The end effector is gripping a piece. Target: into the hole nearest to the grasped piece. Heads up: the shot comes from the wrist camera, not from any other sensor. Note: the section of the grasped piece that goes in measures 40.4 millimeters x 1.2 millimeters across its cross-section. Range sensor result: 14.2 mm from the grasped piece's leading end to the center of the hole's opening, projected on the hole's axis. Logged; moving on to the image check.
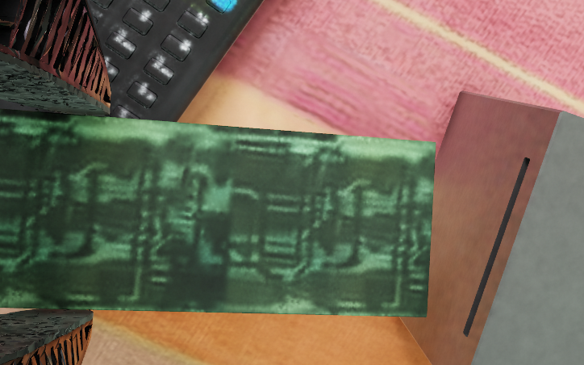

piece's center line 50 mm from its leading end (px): [211, 218]
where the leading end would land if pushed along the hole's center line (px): [486, 246]
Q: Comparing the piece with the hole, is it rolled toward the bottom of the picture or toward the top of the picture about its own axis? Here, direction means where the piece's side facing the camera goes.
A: up
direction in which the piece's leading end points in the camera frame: [0.96, 0.07, 0.27]
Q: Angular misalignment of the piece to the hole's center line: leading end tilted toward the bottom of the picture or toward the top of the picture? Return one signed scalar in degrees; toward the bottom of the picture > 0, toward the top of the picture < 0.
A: -14
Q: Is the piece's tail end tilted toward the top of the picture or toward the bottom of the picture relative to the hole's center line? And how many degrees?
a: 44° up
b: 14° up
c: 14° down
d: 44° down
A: c
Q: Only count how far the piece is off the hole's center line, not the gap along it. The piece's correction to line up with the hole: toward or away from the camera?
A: Toward
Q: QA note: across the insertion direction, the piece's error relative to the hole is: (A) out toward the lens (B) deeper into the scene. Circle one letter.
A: B
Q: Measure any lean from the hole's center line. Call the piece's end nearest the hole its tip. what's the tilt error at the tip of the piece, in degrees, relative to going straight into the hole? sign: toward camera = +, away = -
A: -2°
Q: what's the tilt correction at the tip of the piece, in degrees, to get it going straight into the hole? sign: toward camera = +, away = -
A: +2°
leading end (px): [431, 228]
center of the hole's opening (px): [496, 246]
